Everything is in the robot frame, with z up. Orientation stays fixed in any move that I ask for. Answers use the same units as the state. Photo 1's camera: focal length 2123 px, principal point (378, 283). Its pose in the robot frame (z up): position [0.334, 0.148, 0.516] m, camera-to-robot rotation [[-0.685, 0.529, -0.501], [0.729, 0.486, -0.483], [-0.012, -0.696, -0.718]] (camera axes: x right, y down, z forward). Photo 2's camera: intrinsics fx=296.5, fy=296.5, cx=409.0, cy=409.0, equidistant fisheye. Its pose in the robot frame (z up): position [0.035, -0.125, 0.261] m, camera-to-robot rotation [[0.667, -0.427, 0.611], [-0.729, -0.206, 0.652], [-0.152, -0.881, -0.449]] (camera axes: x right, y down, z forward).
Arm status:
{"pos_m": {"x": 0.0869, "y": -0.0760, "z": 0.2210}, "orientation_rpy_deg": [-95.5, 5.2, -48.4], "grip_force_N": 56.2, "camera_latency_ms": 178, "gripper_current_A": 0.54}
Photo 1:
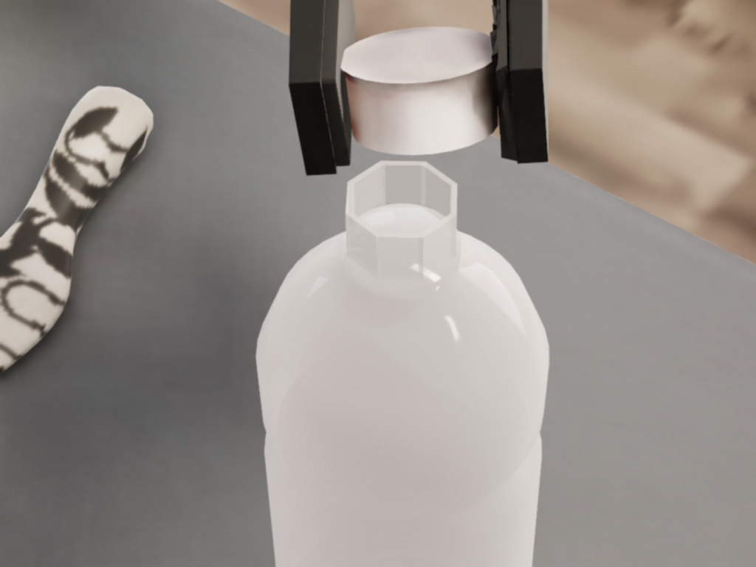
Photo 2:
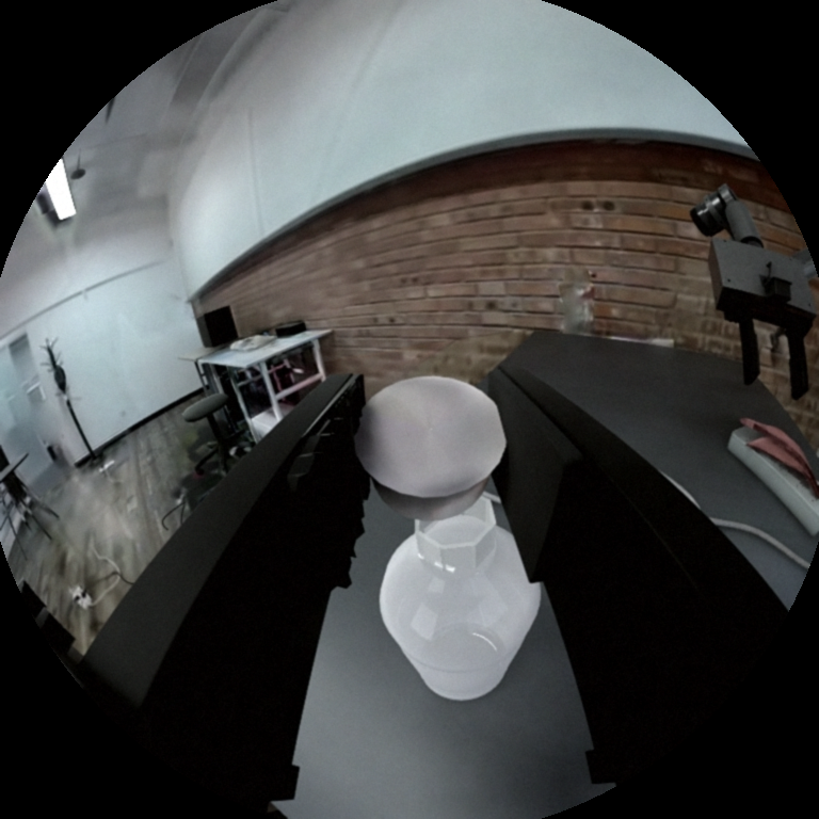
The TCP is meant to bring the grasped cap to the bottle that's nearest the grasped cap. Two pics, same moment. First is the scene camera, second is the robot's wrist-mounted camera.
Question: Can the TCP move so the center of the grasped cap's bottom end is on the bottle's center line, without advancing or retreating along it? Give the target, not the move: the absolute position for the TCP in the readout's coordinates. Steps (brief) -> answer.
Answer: Now at {"x": 0.0869, "y": -0.0760, "z": 0.2210}
Move by {"x": 0.0036, "y": -0.0037, "z": 0.0000}
x: 0.0869 + 0.0036 = 0.0905
y: -0.0760 - 0.0037 = -0.0797
z: 0.2210 + 0.0000 = 0.2210
=> {"x": 0.0905, "y": -0.0797, "z": 0.2210}

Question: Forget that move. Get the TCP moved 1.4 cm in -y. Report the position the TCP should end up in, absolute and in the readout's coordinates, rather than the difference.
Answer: {"x": 0.0869, "y": -0.0900, "z": 0.2210}

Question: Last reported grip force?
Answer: 56.2 N
